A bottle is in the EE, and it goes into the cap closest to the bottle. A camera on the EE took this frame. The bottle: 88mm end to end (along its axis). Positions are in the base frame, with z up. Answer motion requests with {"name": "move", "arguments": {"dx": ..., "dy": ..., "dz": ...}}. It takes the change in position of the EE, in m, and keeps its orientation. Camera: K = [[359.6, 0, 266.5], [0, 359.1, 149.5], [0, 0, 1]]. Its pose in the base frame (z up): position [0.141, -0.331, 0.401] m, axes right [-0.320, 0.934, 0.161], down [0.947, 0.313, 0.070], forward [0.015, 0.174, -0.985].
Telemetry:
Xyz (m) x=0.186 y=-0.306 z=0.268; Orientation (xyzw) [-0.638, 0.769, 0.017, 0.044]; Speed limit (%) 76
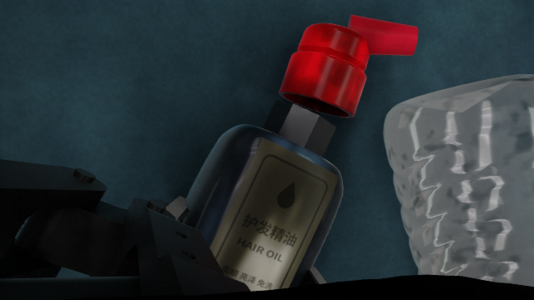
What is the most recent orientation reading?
[-0.638, 0.769, 0.017, 0.044]

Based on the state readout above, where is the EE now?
x=0.186 y=-0.306 z=0.268
